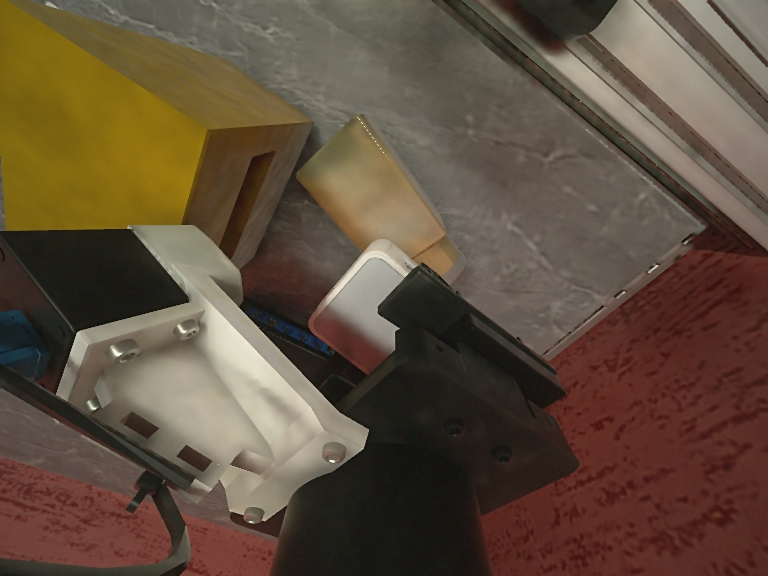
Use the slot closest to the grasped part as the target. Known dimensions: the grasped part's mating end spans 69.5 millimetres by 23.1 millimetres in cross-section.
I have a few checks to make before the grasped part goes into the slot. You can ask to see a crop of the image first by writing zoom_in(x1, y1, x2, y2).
zoom_in(120, 90, 430, 400)
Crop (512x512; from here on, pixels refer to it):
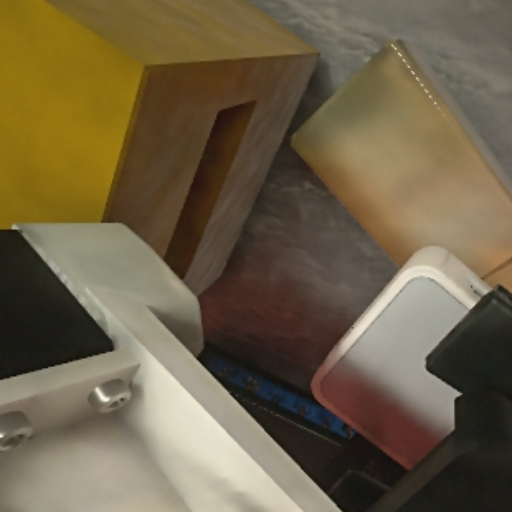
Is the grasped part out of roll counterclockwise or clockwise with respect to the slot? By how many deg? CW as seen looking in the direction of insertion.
Clockwise, 2 deg
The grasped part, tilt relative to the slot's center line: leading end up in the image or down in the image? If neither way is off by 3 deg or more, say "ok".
Up
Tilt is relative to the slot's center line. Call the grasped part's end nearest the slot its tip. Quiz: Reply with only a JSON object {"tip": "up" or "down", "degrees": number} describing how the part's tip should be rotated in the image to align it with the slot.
{"tip": "down", "degrees": 8}
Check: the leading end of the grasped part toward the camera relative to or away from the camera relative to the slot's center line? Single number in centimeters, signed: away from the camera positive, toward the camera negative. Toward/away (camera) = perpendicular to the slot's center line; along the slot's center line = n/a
0.42
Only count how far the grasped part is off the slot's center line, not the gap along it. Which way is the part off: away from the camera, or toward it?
away
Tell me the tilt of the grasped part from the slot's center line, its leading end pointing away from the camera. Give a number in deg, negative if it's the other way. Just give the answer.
2
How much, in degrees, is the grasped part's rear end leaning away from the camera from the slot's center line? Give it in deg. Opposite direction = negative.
-2
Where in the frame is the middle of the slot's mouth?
x=199, y=208
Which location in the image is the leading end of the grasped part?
x=363, y=314
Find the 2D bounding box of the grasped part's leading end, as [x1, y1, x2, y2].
[306, 243, 422, 383]
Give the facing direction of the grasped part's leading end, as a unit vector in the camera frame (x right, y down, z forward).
[-0.76, -0.62, -0.18]
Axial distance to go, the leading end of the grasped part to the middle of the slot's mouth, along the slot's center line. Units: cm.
6.14 cm
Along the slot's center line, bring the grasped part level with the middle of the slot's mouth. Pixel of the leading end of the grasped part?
x=198, y=217
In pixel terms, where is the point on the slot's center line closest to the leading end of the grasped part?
x=368, y=308
